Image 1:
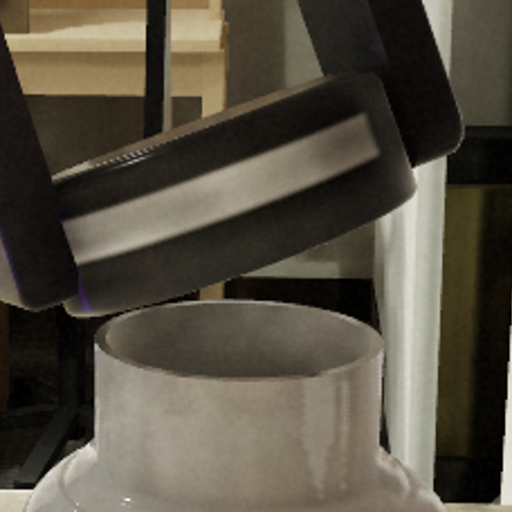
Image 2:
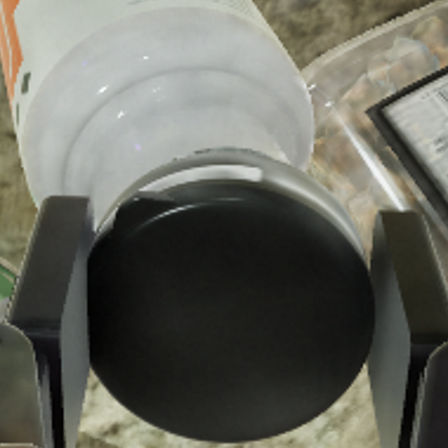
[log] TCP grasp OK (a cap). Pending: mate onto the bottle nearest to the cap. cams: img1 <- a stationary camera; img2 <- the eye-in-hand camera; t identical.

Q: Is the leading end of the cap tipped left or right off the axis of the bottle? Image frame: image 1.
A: Right
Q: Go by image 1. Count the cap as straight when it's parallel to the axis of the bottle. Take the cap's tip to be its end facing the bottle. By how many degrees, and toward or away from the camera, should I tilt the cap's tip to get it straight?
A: 7 degrees, away from the camera.
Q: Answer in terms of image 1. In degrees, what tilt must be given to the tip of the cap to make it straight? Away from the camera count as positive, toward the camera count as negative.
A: +7°
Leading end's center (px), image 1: [241, 252]
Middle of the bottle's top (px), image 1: [238, 337]
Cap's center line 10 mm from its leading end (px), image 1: [210, 165]
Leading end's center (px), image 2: [227, 279]
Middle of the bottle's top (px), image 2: [209, 235]
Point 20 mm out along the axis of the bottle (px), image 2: [248, 322]
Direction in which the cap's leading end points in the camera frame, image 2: [0.02, -0.20, 0.98]
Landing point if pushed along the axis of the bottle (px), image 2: [209, 238]
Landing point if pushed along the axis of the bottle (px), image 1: [239, 338]
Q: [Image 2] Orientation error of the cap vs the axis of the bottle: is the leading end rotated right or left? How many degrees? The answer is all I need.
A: Right, 12°
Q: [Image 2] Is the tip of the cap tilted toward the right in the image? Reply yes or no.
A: yes
